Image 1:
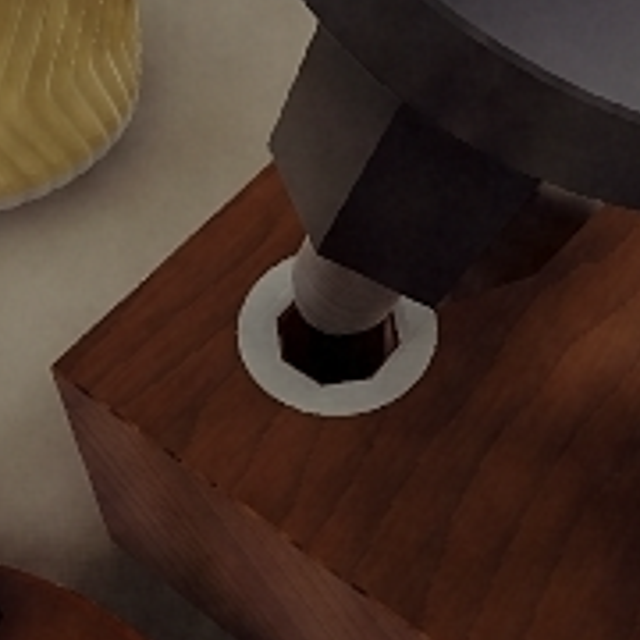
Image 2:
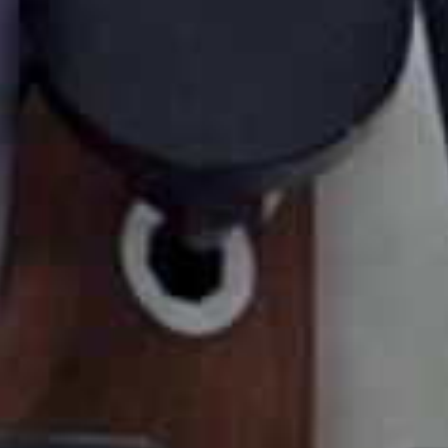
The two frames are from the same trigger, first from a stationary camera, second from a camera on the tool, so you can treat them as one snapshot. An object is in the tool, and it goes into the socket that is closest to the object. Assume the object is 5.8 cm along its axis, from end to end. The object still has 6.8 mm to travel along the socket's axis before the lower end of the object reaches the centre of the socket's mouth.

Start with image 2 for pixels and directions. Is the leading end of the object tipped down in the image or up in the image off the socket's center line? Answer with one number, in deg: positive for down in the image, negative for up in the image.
2
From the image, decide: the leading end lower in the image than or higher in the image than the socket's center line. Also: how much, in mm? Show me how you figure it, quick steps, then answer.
Leading end at (201, 223), socket at (188, 254)
Gap along the axis ≈ 6.8 mm
Pushed straight in, it lands at (185, 241)
Its miss has a component of 13.2 px up in the image
Scale that way ≈ 7.32 px/mm
Offset = 13.2 / 7.32 = 1.8 mm
Answer: Higher, 1.8 mm
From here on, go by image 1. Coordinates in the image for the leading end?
(332, 299)
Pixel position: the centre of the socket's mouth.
(337, 325)
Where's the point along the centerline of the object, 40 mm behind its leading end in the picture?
(502, 37)
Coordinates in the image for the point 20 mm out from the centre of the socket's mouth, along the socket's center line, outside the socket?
(337, 191)
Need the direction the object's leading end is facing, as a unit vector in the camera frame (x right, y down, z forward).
[-0.31, 0.56, 0.77]
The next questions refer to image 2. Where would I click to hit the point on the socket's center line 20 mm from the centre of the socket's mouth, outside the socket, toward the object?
(240, 200)
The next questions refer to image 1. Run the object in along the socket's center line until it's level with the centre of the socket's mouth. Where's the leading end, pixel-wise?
(332, 340)
